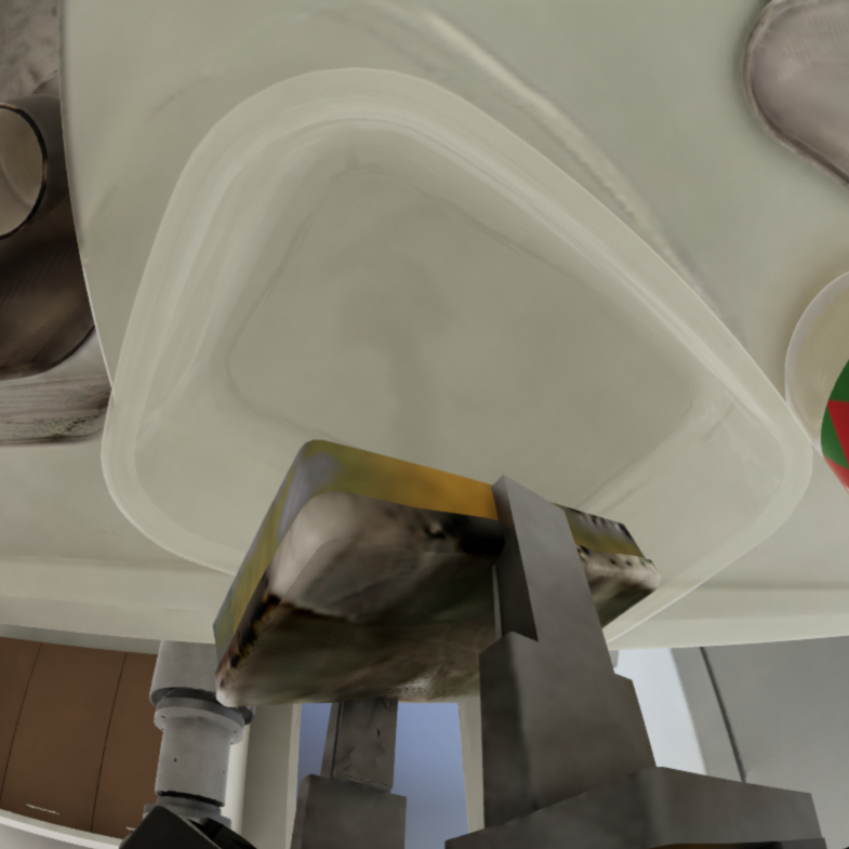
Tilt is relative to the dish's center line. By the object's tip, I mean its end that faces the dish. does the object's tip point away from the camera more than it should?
no

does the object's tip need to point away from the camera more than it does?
yes

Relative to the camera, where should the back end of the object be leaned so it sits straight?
Toward the camera

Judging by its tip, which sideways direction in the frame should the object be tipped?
Right

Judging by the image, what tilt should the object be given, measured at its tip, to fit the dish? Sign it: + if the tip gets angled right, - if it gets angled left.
13°

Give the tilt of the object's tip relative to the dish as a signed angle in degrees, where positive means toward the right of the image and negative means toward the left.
-13°

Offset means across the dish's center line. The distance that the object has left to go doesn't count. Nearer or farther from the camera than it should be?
farther

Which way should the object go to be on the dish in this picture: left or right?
right
